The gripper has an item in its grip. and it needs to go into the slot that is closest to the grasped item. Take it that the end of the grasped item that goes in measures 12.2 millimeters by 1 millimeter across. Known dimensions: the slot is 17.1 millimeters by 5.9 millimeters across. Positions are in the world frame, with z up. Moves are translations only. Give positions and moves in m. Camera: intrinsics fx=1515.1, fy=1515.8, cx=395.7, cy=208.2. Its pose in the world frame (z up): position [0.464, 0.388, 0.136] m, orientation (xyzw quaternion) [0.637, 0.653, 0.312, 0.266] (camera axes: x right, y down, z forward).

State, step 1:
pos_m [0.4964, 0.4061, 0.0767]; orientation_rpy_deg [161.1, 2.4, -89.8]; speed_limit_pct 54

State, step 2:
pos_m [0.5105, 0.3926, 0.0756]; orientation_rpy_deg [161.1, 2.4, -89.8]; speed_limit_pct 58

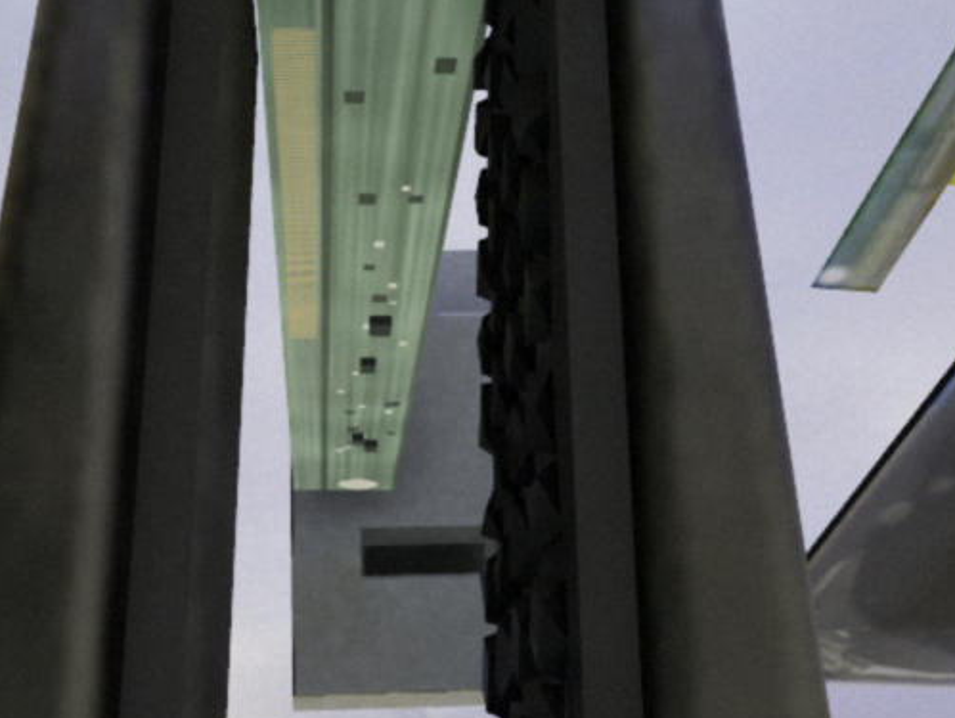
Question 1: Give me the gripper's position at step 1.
[0.4964, 0.4061, 0.0767]

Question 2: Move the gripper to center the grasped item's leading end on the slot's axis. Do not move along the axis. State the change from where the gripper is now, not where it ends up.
[0.0022, 0.0107, 0.0063]

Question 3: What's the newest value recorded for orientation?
[161.1, 2.4, -89.8]

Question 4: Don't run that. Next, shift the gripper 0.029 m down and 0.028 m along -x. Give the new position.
[0.4825, 0.3926, 0.0466]
